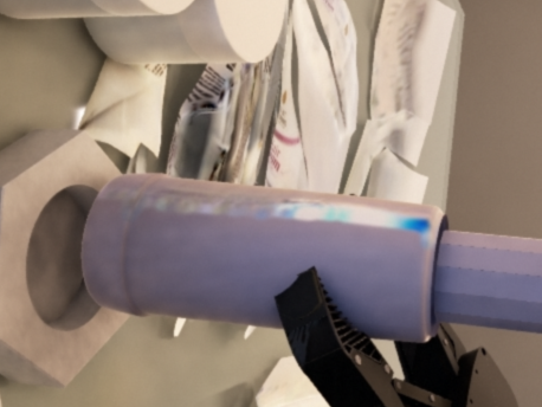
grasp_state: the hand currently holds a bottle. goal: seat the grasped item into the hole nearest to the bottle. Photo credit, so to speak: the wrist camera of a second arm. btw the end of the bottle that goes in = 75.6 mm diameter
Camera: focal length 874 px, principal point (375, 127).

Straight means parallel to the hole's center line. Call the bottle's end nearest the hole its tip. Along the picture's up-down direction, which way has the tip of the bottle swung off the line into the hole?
Upward
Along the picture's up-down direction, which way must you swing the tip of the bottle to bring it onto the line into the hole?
Downward
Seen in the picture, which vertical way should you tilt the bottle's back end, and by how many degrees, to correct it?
Up, 2°
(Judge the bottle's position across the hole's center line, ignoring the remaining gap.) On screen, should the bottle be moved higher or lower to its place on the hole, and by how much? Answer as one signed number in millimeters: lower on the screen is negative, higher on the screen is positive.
-10.2 mm
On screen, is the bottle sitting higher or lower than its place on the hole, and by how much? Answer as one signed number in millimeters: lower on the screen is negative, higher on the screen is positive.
+10.2 mm
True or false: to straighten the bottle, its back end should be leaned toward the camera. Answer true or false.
true
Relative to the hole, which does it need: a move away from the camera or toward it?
toward
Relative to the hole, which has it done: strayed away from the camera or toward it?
away
